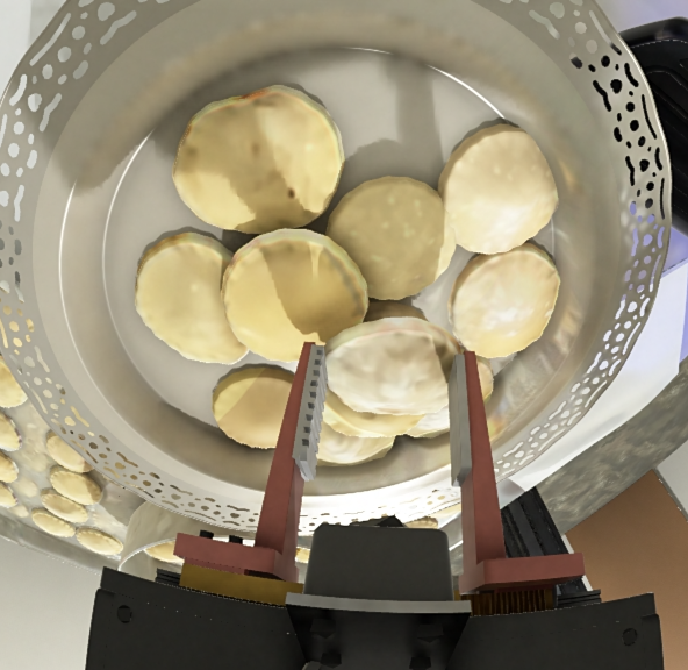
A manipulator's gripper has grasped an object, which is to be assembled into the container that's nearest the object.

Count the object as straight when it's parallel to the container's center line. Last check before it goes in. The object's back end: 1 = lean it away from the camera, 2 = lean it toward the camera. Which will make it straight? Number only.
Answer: 2

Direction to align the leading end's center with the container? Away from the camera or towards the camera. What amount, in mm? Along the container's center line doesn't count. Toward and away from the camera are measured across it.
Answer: towards, 16.8 mm

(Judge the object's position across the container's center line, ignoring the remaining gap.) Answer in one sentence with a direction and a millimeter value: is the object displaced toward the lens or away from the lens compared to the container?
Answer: It is displaced 16.8 mm away from the lens.

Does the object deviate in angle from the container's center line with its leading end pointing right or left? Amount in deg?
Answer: right, 15°

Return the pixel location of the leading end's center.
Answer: (396, 371)

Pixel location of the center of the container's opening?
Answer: (338, 326)

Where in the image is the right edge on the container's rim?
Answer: (593, 264)

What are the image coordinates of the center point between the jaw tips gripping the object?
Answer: (388, 364)

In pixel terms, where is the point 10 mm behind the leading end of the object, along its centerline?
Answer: (395, 394)

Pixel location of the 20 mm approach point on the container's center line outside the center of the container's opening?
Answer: (344, 361)

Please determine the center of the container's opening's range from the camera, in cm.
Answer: 15.5 cm

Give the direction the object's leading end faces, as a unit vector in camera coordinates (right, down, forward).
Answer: [0.00, -0.75, 0.66]

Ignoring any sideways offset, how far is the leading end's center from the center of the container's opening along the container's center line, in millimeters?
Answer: 13.0 mm

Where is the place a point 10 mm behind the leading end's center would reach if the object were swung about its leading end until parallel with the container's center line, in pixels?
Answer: (402, 390)

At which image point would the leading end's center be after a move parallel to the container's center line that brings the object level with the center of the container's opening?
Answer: (389, 350)

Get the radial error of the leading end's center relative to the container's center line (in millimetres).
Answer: 23.5 mm
